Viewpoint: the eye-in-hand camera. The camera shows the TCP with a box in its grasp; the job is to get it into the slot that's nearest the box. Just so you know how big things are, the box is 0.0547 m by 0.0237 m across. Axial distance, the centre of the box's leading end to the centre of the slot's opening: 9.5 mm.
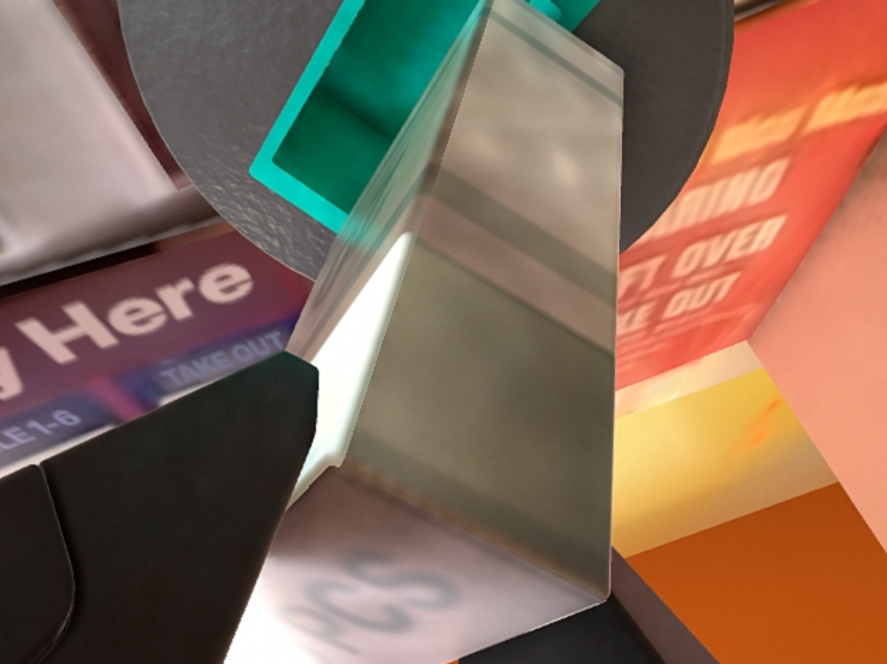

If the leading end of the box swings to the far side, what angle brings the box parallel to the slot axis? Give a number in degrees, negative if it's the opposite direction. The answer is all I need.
-4

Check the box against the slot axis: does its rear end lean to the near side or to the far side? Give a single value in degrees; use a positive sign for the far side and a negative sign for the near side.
-4

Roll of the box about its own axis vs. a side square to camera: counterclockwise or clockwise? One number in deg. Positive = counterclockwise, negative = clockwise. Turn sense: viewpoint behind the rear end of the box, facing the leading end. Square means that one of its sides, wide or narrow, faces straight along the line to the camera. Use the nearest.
-18

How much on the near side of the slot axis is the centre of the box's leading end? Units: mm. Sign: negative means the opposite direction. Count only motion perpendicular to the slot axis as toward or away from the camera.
-1.2

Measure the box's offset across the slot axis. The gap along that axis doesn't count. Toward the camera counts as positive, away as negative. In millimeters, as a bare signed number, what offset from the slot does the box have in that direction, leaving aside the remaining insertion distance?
-1.2

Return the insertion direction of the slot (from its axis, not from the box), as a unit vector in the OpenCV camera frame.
[0.29, -0.78, 0.56]

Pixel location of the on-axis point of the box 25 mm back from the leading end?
(431, 256)

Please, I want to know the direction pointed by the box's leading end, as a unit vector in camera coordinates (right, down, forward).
[0.25, -0.75, 0.62]

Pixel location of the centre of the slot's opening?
(394, 98)

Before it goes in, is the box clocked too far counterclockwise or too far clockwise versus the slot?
counterclockwise

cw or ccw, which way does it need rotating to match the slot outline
cw

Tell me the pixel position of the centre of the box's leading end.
(457, 167)

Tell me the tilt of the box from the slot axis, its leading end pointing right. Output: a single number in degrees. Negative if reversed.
-1

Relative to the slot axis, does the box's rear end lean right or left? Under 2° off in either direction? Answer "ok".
ok

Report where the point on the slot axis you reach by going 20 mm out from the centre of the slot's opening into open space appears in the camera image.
(363, 163)

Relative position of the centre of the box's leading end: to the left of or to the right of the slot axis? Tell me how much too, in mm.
14.9 mm right

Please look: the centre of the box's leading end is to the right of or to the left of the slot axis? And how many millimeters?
14.9 mm right

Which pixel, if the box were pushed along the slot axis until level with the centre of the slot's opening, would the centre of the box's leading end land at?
(468, 137)
